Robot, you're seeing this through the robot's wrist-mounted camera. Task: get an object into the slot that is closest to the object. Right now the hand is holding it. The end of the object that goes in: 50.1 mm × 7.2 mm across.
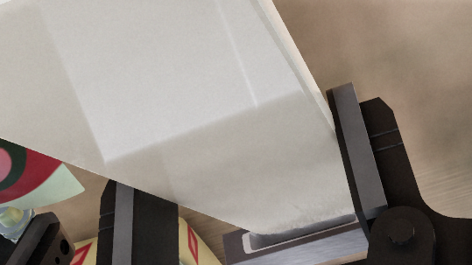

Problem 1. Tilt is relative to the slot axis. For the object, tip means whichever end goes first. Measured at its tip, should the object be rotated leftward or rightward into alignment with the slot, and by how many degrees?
Rightward, 9°
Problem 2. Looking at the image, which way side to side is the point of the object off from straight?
Left
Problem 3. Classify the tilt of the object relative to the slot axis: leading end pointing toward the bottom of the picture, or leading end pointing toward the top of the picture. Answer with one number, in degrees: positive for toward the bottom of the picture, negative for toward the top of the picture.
-8
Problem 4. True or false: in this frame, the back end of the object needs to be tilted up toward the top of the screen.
True
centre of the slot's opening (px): [300, 227]
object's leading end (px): [317, 214]
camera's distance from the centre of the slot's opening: 26.6 cm
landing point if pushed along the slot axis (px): [330, 223]
